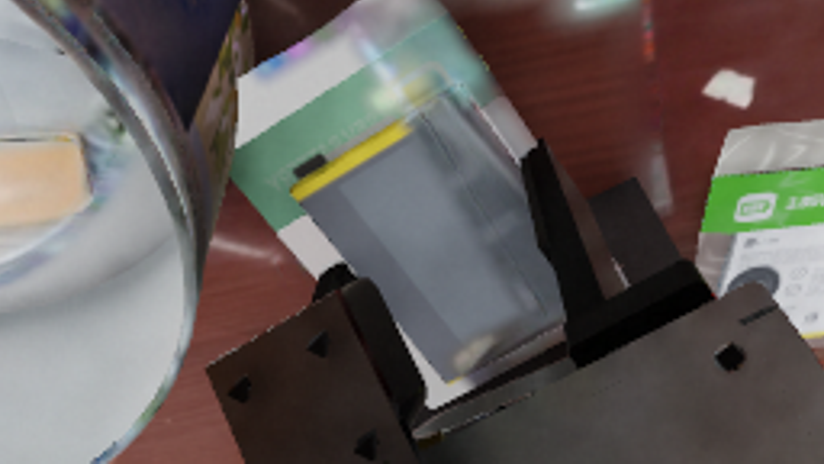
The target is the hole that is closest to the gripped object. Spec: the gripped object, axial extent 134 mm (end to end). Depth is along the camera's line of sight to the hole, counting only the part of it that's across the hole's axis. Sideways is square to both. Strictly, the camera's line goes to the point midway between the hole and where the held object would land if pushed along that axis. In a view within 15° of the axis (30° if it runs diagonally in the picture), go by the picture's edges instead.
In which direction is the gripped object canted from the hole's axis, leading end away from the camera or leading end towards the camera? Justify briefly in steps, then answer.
If it were straight, the gripped object would be seen about 35° from end-on
It's seen about 51° from end-on
Its back end leans 51 - 35 = 16° away from the camera, so its leading end points towards the camera
So: towards
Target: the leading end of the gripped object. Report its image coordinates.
[534, 357]
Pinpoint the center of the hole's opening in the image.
[523, 386]
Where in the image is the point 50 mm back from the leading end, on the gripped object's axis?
[450, 249]
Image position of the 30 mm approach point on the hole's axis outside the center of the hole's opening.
[484, 339]
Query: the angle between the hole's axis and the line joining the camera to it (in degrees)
35 deg
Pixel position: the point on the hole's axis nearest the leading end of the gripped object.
[515, 377]
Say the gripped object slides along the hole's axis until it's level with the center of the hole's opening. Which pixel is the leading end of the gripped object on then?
[542, 367]
